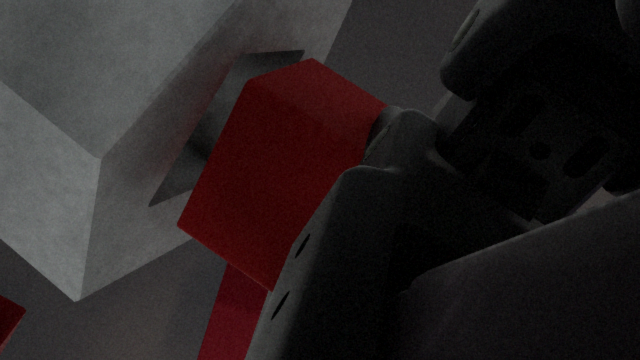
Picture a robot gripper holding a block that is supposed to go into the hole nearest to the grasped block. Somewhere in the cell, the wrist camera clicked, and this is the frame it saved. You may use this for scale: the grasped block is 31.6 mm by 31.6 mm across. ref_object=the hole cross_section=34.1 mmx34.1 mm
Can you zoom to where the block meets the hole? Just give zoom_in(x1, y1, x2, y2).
zoom_in(110, 0, 440, 330)
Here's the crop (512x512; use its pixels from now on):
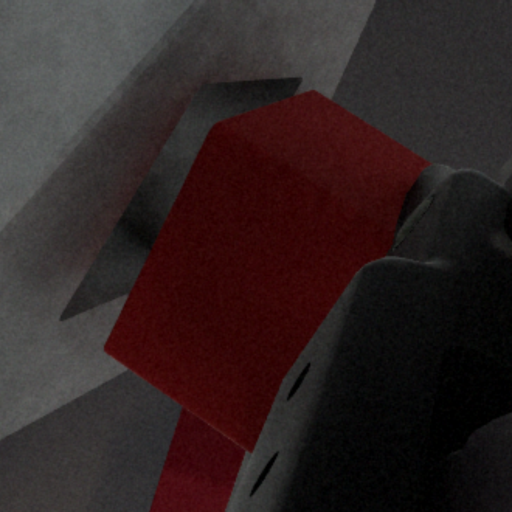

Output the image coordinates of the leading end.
(213, 213)

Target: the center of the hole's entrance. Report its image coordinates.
(189, 191)

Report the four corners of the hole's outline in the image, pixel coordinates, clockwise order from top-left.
(201, 83), (305, 76), (179, 271), (55, 323)

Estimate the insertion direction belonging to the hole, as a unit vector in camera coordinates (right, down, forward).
[-0.78, -0.61, 0.14]

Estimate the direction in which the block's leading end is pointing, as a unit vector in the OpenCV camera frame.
[-0.83, -0.54, 0.15]

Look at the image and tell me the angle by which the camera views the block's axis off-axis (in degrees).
75

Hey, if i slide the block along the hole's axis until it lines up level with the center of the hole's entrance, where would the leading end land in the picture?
(180, 187)

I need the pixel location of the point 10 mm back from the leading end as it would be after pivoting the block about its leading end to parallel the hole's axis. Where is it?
(276, 262)

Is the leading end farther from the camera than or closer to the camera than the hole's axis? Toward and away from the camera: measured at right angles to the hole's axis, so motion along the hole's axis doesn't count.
Closer

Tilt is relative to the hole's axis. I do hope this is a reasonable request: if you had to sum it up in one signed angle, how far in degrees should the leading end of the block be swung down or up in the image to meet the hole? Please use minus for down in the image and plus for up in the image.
+4°

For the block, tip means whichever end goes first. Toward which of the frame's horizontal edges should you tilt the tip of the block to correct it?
Toward the top edge

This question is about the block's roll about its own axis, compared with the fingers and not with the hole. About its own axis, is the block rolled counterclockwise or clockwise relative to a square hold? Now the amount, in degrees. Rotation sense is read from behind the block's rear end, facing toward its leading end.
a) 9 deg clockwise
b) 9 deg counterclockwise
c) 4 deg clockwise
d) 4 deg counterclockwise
b

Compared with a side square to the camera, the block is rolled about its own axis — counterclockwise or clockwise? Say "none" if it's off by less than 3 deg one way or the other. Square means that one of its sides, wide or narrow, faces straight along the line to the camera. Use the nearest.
Counterclockwise

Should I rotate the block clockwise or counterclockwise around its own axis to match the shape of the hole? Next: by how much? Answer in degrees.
5 deg clockwise
